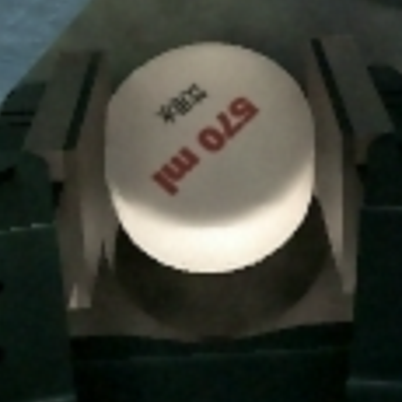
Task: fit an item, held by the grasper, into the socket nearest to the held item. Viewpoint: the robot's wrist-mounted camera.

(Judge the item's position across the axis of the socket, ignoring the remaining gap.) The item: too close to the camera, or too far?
Too far

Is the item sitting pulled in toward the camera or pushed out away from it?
Pushed out away from the camera, 6.0 mm.

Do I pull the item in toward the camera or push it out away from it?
Pull it in toward the camera, 6.0 mm.
